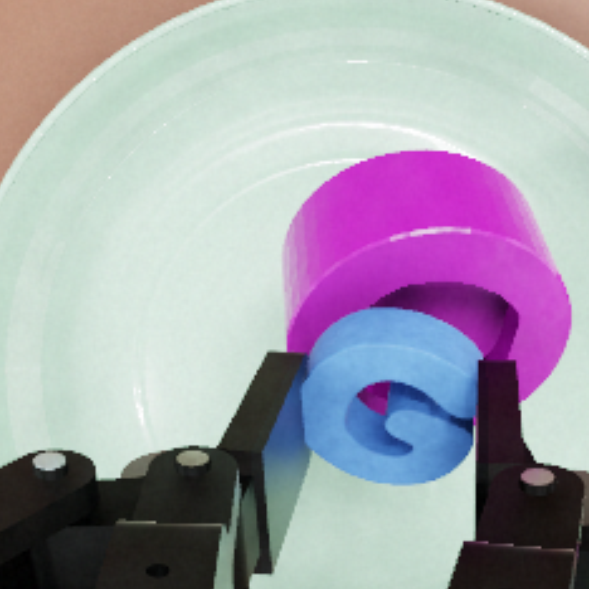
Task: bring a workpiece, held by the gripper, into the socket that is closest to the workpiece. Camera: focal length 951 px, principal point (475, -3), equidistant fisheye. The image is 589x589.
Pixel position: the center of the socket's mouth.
(432, 345)

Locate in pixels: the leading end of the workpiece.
(394, 376)

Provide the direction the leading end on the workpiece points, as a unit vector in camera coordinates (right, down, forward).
[0.00, -0.22, 0.97]

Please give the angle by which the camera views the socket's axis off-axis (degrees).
44°

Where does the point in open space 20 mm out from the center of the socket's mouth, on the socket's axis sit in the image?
(451, 422)

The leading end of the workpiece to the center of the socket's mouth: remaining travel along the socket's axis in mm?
7.6 mm

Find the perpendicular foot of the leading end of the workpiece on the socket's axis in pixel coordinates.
(439, 373)

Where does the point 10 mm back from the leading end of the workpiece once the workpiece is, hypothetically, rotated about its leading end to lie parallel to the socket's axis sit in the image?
(402, 416)

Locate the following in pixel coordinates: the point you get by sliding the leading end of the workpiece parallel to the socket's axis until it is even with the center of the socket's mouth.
(389, 348)

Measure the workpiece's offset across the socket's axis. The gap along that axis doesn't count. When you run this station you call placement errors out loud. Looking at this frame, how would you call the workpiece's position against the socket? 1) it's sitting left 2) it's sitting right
1

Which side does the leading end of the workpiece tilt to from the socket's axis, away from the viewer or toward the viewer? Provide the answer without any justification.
away

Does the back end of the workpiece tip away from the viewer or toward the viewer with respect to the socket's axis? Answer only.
toward

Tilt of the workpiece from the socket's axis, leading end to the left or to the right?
right

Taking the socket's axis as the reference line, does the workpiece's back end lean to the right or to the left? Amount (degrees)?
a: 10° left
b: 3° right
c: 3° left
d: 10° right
a

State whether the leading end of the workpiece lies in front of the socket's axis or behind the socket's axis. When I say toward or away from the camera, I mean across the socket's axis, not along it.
in front

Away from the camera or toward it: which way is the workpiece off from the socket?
toward
